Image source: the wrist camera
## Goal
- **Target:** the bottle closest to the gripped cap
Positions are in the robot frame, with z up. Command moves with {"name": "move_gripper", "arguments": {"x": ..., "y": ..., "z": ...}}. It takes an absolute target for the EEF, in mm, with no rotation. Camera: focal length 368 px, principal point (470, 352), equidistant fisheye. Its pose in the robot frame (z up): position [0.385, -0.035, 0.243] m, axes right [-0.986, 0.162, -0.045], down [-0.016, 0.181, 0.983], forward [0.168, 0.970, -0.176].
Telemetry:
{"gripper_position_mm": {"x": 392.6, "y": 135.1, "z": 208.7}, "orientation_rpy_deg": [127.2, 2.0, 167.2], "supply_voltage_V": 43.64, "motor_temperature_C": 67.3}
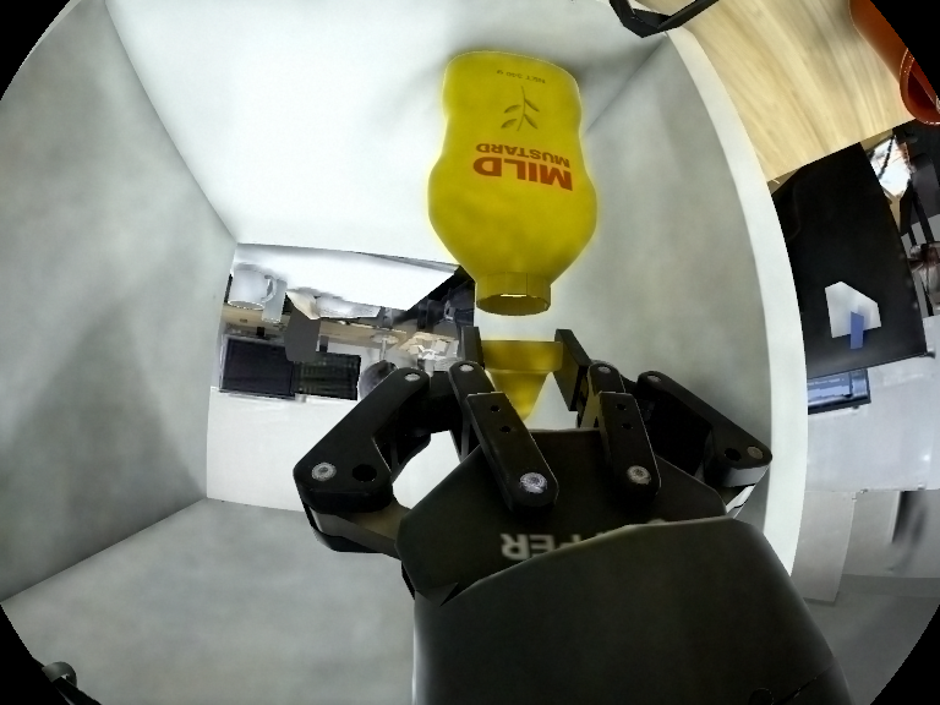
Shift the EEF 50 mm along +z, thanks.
{"name": "move_gripper", "arguments": {"x": 392.6, "y": 135.1, "z": 258.7}}
